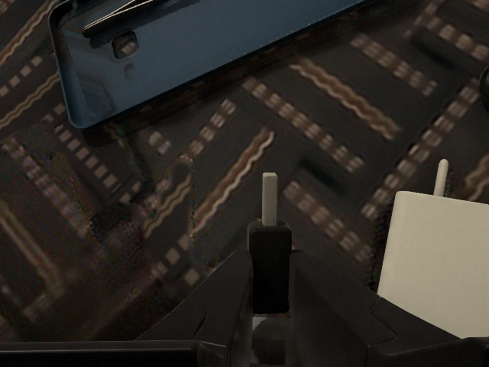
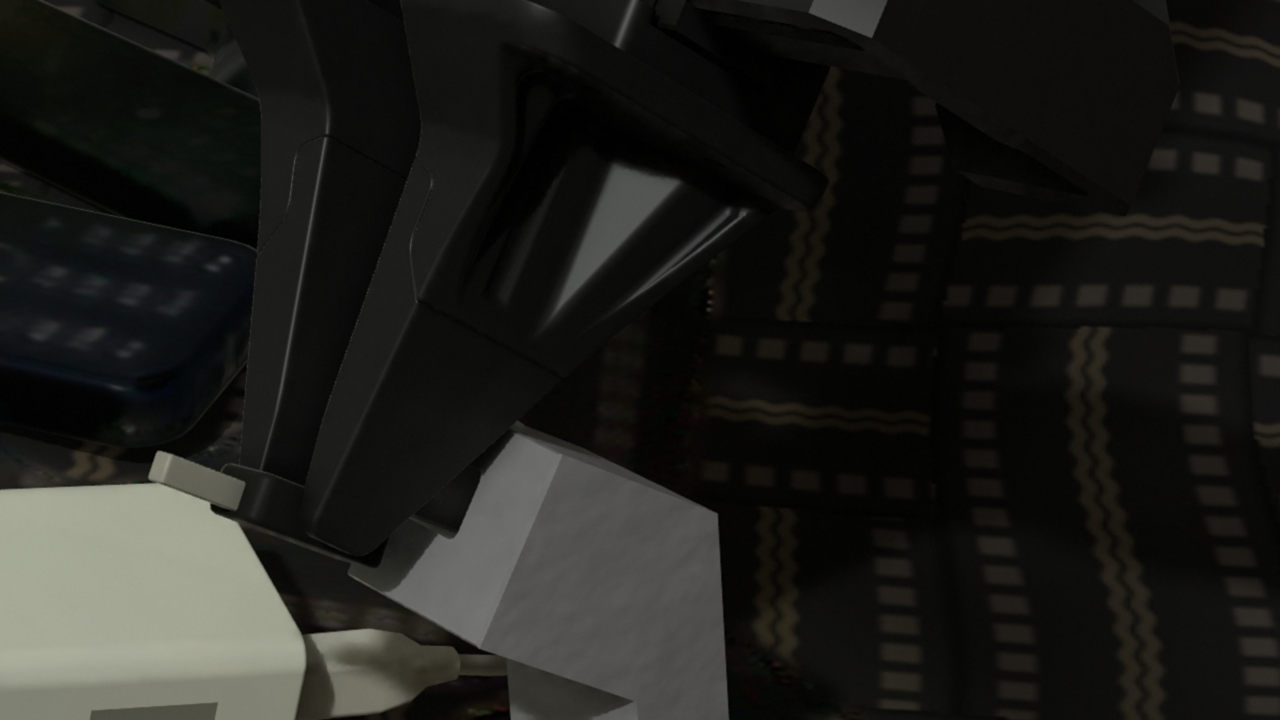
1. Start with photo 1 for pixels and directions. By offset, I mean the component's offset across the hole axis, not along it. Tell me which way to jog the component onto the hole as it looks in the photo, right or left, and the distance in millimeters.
Left, 2.4 millimeters

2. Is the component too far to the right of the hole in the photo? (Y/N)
Y

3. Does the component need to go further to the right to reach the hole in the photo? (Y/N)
N

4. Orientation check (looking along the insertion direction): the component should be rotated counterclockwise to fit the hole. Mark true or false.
False

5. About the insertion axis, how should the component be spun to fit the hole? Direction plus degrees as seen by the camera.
CW 8°

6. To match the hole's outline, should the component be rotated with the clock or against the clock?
with

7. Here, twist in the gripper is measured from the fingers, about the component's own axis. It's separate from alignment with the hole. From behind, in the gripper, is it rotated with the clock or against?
against

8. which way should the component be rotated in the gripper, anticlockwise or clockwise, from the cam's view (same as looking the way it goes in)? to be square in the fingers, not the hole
clockwise

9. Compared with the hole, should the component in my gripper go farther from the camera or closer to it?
It should go closer to the camera.

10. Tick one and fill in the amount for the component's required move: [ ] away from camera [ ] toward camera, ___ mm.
Toward camera, 9.7 mm
